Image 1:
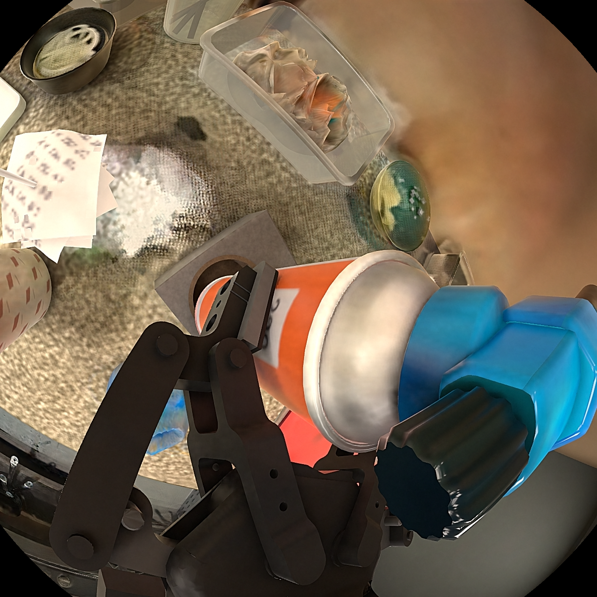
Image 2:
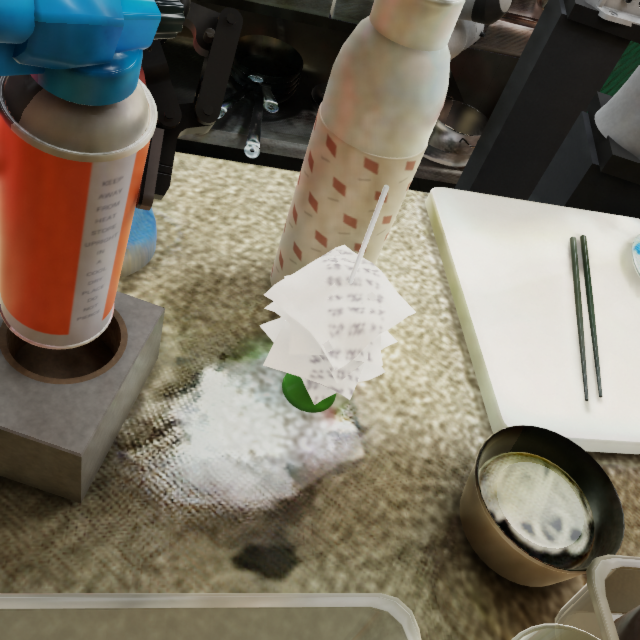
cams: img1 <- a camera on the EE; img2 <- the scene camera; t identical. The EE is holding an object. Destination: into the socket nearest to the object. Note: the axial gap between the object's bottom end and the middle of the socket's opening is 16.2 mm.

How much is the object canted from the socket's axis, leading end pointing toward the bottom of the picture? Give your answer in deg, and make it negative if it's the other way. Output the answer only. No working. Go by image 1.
9.5

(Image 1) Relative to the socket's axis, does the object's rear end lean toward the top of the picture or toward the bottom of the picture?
Up

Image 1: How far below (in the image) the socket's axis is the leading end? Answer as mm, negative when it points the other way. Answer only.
12

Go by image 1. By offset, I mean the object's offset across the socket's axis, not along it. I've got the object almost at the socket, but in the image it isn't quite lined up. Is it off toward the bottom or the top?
bottom

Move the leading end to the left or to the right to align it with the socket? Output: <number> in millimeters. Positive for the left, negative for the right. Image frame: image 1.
-3

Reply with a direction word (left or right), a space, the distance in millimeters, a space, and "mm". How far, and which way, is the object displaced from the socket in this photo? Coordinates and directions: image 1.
left 3 mm

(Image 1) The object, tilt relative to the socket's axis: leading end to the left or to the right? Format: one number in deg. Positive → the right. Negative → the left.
-1.0

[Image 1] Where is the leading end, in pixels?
(233, 314)

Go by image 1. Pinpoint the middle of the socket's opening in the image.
(229, 296)

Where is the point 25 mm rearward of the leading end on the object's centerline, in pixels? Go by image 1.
(243, 317)

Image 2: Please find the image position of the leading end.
(57, 303)

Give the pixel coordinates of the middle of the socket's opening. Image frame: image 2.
(65, 334)

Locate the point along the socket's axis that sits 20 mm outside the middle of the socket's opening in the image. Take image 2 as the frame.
(64, 313)

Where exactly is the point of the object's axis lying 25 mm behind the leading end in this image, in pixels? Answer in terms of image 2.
(60, 279)

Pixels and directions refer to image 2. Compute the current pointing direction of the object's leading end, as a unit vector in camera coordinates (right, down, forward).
[-0.35, 0.53, 0.77]

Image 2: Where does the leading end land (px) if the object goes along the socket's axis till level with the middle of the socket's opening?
(58, 320)

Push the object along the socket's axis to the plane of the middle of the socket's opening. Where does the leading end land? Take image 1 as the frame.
(227, 310)
